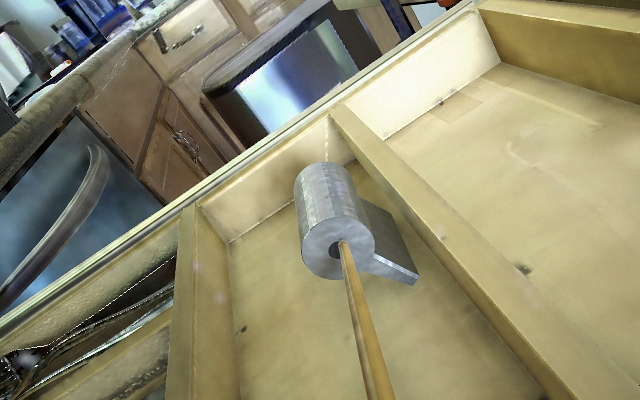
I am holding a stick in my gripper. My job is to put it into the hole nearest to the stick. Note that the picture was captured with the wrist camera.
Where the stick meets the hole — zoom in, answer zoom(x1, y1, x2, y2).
zoom(290, 190, 390, 290)
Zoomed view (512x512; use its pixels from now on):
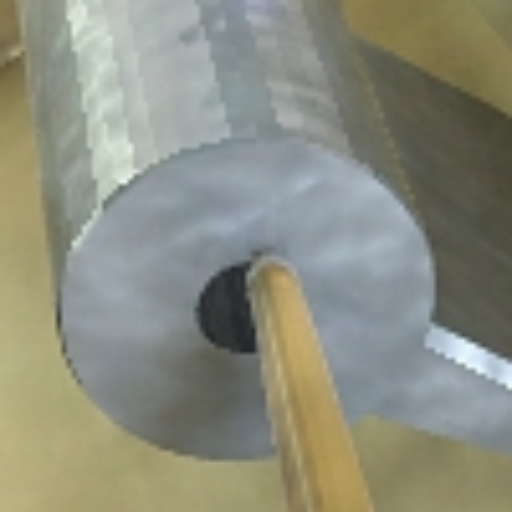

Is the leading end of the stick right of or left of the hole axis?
right

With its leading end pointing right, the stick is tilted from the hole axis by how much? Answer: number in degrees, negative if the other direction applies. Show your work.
Leading end at (271, 276)
10 mm back along its center line: (291, 359)
If it were straight, that would be at (293, 361)
The difference has a component of 1.3 px left
At about 15.97 px/mm, that's 1.3 / 15.97 = 0.1 mm
Its rear end leans asin(0.1 / 10) = 1° that way, so its leading end points right
Answer: 1

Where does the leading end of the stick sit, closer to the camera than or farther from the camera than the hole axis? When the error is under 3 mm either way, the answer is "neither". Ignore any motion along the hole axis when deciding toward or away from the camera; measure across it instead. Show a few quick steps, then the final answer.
Leading end at (271, 276), hole at (248, 308)
Gap along the axis ≈ 2.6 mm
Pushed straight in, it lands at (265, 255)
Its miss has a component of 47.0 px closer to the camera
Scale that way ≈ 12.49 px/mm
Offset = 47.0 / 12.49 = 3.8 mm
Answer: closer

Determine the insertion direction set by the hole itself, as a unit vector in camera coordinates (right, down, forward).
[-0.10, -0.46, 0.88]

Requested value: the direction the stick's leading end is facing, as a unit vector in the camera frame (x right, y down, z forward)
[-0.09, -0.45, 0.89]

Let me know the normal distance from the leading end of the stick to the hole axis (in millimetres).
4.3
